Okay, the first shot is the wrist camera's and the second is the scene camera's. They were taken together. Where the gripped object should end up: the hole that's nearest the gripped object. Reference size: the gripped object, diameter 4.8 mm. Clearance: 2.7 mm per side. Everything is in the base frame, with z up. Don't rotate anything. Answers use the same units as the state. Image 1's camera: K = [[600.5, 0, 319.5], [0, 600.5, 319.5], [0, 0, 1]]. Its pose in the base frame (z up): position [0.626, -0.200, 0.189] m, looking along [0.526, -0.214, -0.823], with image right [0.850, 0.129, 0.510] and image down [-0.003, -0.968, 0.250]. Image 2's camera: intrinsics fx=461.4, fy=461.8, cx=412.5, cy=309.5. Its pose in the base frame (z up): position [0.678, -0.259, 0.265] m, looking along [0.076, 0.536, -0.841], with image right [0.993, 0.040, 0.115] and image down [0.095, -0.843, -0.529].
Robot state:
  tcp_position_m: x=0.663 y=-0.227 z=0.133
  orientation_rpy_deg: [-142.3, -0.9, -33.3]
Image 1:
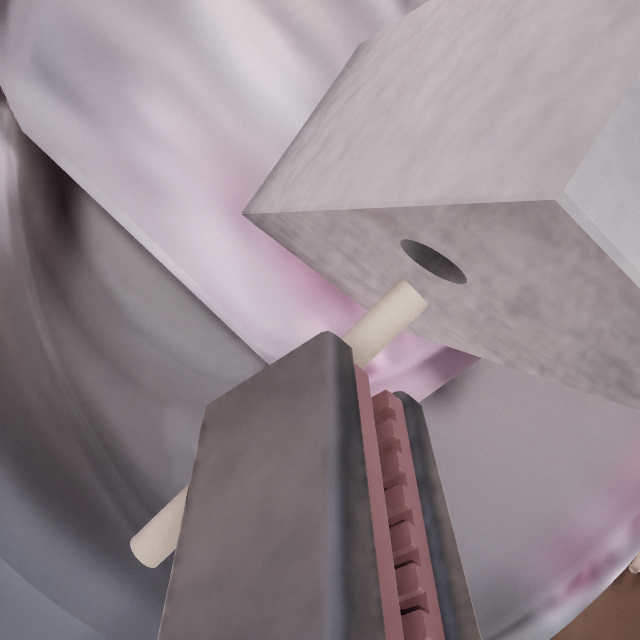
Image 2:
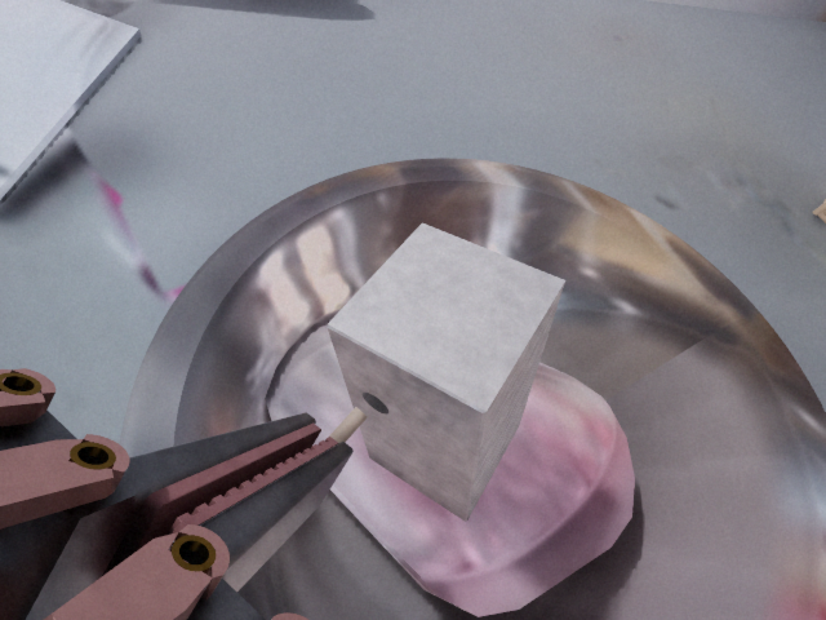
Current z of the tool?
0.133 m

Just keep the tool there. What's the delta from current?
x=0.000 y=0.000 z=0.000
